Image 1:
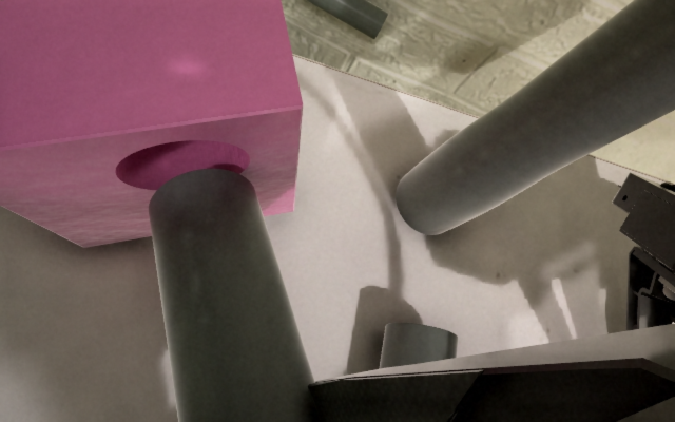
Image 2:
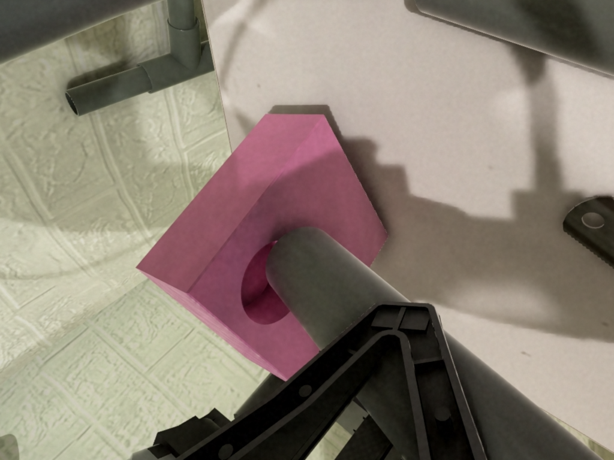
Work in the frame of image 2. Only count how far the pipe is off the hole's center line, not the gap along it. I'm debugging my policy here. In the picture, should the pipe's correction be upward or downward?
Downward
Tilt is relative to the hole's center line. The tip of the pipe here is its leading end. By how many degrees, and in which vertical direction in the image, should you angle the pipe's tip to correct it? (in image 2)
17.4° down
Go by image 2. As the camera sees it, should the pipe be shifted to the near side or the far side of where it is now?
the near side
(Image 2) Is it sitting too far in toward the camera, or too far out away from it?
Too far out away from it
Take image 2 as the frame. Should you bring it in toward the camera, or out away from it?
In toward the camera
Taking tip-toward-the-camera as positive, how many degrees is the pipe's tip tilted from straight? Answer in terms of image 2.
-13.5 degrees
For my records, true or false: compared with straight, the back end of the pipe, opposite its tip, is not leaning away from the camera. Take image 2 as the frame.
True
